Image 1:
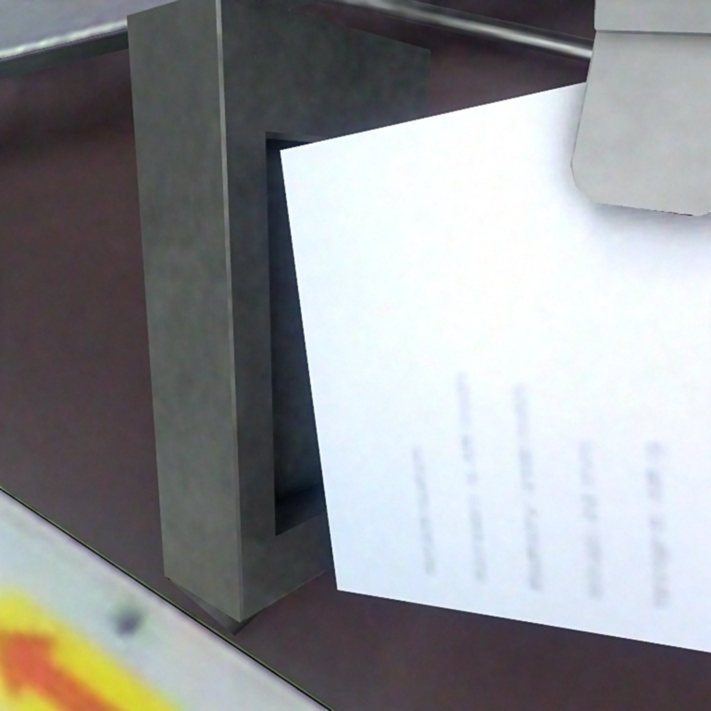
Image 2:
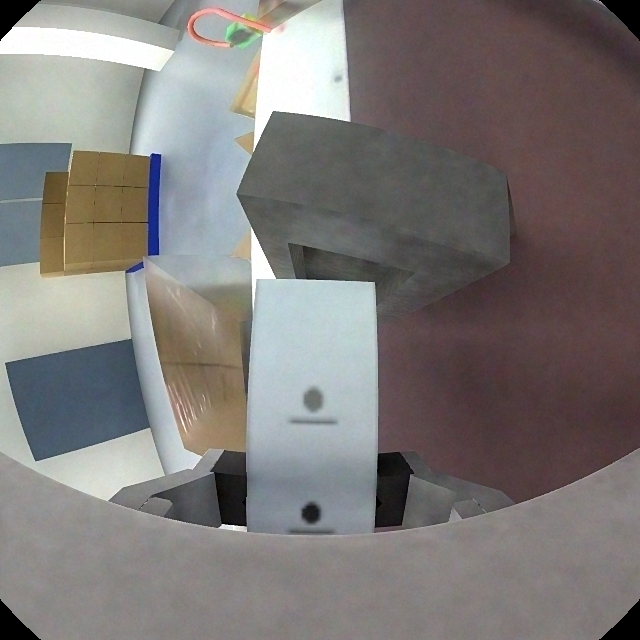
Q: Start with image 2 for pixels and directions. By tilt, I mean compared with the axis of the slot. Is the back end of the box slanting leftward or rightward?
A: It slants rightward.
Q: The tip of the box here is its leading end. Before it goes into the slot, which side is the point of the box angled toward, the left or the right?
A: It's angled toward the left.
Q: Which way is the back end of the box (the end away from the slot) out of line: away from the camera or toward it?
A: Toward it
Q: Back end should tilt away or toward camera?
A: away
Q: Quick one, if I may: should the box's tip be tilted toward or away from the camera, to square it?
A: Toward
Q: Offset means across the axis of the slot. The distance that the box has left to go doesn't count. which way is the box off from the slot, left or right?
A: left
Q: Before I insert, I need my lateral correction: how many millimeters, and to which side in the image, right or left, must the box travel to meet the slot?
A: 7.9 mm, right
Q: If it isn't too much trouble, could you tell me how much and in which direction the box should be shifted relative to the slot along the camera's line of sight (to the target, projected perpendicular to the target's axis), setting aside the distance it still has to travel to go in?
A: 2.5 mm toward the camera
